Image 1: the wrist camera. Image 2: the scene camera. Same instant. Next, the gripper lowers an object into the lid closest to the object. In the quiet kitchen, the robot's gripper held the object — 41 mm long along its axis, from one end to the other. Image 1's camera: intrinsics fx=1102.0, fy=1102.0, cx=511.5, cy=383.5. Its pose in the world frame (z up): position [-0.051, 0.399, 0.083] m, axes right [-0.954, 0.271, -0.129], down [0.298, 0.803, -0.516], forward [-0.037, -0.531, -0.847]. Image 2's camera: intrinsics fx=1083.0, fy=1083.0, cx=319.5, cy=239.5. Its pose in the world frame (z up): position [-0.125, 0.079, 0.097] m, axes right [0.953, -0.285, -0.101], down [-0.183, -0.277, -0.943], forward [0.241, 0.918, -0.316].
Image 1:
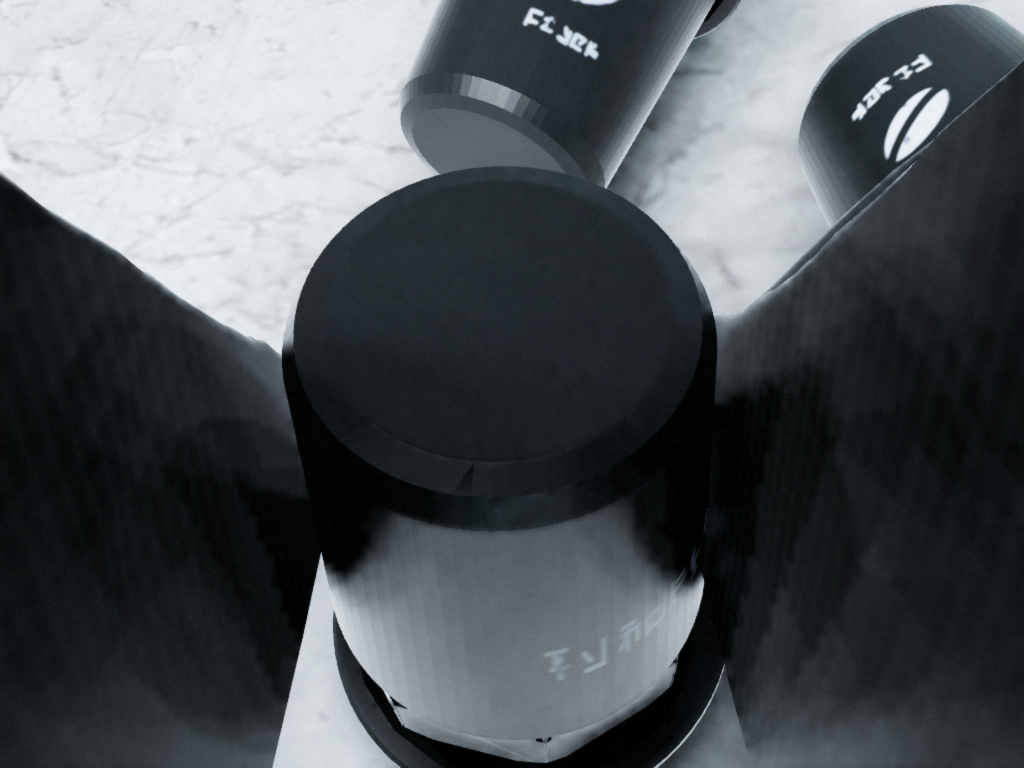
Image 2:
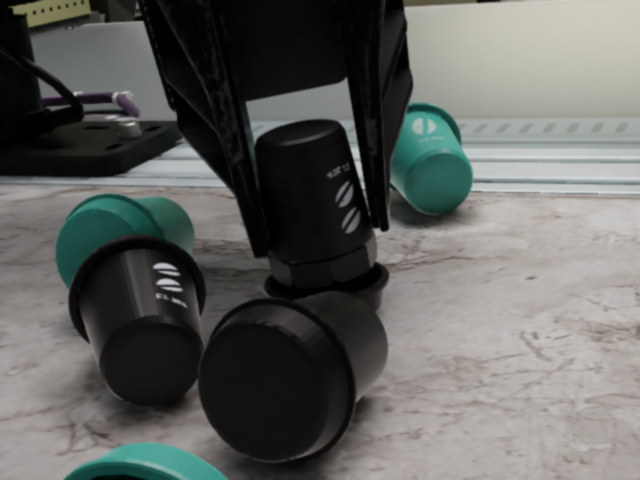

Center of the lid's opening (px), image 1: [527, 598]
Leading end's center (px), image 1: [518, 587]
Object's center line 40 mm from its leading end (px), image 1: [497, 318]
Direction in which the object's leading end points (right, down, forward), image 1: [0.04, 0.55, 0.84]
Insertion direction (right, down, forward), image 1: [0.13, 0.52, 0.85]
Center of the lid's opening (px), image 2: [325, 277]
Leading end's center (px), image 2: [326, 266]
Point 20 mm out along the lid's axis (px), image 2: [318, 211]
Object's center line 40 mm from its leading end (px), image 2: [298, 134]
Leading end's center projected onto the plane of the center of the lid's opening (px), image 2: [327, 277]
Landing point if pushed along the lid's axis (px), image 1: [523, 600]

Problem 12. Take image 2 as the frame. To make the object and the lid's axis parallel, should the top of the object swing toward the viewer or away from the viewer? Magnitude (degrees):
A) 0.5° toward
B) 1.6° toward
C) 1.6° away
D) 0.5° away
C

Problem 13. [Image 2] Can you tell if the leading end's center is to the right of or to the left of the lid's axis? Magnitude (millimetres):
Right, 0.4 mm

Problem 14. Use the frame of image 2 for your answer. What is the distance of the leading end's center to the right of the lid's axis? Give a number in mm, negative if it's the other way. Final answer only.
0.4

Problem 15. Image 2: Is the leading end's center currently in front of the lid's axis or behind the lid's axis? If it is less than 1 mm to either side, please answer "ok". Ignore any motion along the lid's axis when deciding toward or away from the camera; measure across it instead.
ok

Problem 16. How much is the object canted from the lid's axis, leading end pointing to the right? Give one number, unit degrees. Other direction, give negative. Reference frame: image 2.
5.3

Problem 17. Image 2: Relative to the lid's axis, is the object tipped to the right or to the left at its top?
Left
